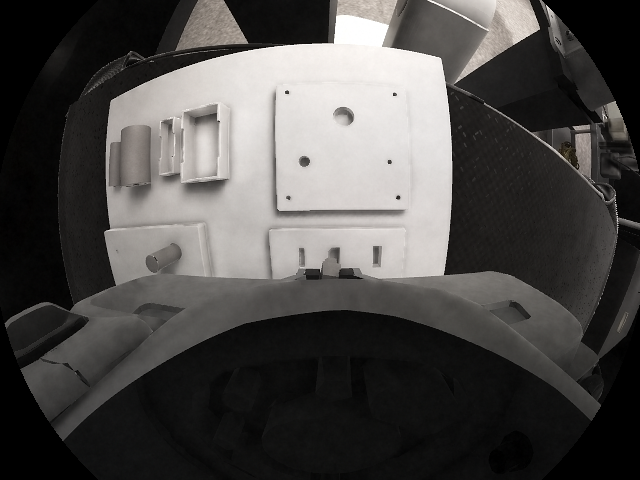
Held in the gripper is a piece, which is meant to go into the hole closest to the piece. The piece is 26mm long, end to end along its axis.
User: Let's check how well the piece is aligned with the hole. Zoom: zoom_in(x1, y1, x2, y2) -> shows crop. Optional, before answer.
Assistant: zoom_in(270, 220, 370, 320)
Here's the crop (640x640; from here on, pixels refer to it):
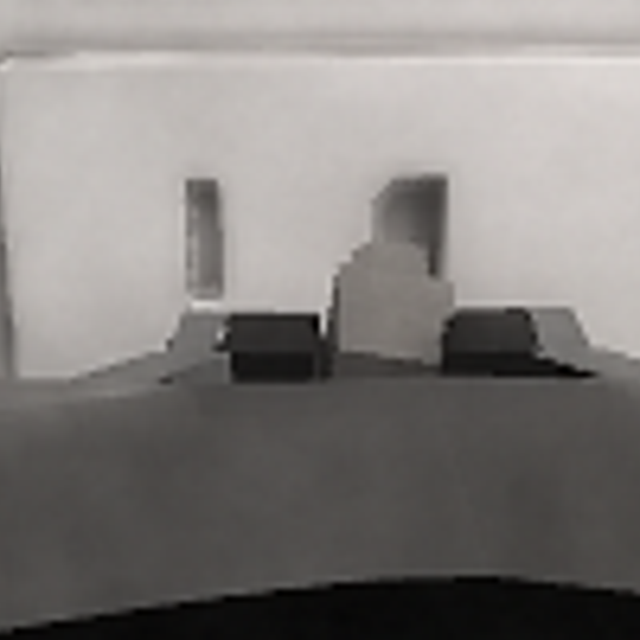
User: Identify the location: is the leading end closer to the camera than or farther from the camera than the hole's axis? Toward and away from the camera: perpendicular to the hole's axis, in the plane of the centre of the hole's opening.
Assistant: closer
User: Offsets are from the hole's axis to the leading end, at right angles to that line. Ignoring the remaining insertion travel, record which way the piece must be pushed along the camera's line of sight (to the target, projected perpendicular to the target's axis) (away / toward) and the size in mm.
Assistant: Away, 1.6 mm
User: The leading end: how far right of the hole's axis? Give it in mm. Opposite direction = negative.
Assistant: -4.8
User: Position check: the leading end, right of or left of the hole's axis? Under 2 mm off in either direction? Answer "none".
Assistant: left
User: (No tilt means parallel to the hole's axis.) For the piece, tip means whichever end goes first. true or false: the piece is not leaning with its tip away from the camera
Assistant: true
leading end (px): [376, 302]
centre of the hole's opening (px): [408, 244]
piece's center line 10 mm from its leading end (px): [376, 352]
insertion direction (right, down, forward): [0.01, -0.23, 0.97]
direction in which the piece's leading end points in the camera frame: [0.02, -0.44, 0.90]
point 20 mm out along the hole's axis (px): [416, 296]
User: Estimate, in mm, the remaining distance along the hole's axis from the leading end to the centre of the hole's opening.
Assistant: Hard to tell from this far: probably 8 to 28 mm. A closer look would settle it.
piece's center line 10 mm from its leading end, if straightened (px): [378, 334]
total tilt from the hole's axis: 12 deg
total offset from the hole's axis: 5.0 mm
